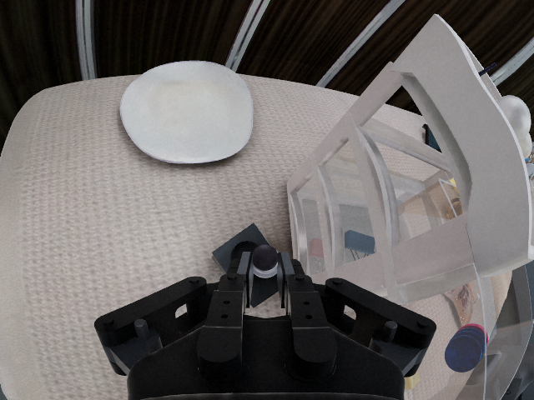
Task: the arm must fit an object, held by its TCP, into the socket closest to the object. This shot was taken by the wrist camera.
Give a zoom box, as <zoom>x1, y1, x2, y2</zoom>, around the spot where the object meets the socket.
<zoom>200, 190, 320, 310</zoom>
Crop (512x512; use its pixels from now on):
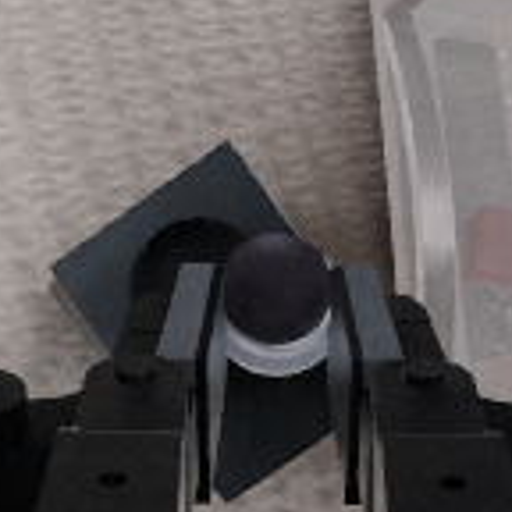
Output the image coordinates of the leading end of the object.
(277, 309)
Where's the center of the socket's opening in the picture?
(199, 289)
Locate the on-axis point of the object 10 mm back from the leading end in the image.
(277, 297)
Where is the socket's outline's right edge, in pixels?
(272, 289)
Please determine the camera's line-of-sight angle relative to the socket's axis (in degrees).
9 degrees
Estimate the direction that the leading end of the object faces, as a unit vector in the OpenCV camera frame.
[-0.02, 0.45, 0.89]
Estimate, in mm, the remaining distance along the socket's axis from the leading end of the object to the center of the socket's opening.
Unclear from nearly end-on: about 2 to 21 mm. A look from the side would settle it.
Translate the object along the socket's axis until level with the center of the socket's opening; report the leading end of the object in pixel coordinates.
(276, 300)
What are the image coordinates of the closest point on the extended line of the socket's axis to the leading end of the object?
(195, 297)
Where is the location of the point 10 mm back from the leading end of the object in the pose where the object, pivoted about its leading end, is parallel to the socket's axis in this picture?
(277, 319)
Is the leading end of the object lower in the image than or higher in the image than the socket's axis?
lower
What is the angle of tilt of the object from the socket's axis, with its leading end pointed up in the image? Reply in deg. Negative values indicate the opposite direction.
-20
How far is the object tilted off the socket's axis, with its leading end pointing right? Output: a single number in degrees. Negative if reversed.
0
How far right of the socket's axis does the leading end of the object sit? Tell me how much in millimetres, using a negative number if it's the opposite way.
13.7
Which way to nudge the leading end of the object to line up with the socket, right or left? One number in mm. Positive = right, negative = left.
-13.7
